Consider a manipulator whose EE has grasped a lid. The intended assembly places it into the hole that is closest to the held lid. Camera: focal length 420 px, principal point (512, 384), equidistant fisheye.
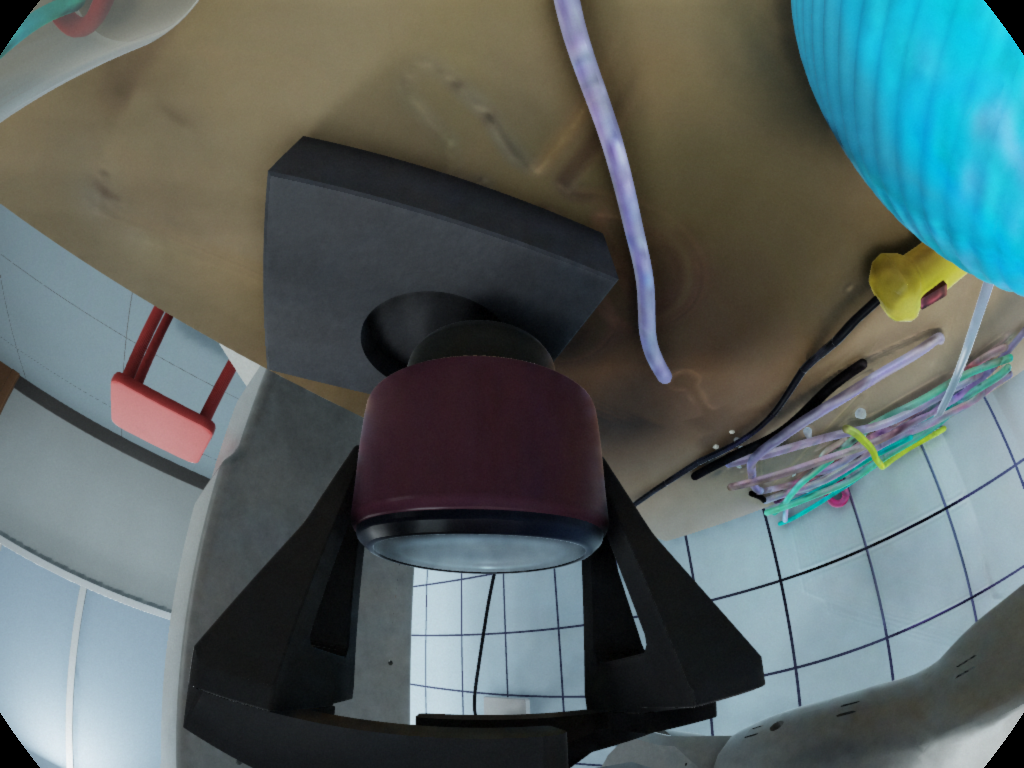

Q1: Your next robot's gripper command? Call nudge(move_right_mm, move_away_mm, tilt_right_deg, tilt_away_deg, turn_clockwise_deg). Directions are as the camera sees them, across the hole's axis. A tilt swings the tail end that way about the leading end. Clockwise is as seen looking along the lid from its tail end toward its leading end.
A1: nudge(-16.0, -4.1, 0, -2, 0)
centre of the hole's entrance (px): (435, 348)
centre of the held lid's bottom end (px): (481, 364)
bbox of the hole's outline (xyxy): [360, 291, 511, 392]
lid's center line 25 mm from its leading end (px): (480, 428)
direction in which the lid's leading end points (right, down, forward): [-0.02, -0.82, 0.57]
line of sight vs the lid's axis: 53 deg
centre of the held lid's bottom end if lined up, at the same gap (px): (434, 352)
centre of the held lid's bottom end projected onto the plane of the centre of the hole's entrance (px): (481, 359)
